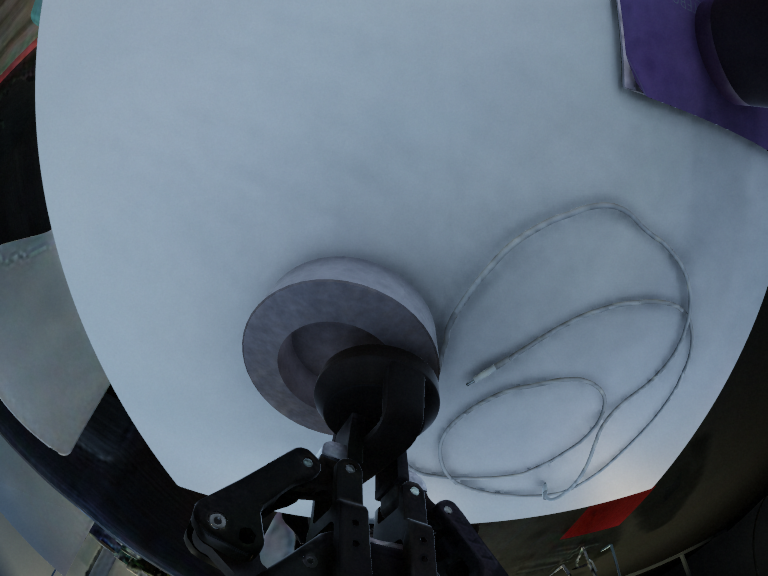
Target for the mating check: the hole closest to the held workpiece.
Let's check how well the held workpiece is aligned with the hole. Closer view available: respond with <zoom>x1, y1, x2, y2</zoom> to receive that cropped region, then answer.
<zoom>160, 240, 460, 540</zoom>
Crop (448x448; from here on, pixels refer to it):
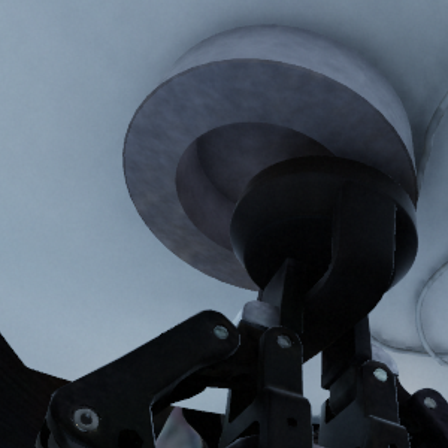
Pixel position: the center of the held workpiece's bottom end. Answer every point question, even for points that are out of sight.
(325, 226)
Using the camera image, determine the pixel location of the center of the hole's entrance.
(263, 199)
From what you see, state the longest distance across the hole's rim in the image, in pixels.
184 px
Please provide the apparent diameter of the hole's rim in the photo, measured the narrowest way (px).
135 px
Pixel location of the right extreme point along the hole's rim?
(354, 217)
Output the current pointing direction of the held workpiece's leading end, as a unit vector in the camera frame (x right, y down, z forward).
[0.08, -0.44, 0.89]
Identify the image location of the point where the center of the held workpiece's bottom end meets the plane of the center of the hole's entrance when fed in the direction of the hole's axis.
(326, 221)
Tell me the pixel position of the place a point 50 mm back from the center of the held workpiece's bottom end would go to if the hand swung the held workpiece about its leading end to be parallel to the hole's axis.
(313, 321)
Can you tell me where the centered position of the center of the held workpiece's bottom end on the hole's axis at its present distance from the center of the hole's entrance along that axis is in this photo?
(262, 203)
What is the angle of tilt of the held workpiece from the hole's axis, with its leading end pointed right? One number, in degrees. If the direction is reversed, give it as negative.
0
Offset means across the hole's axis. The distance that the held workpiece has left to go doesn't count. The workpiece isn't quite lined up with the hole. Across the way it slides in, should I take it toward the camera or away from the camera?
toward
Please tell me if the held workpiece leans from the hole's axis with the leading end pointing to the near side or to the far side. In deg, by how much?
Near side, 1°
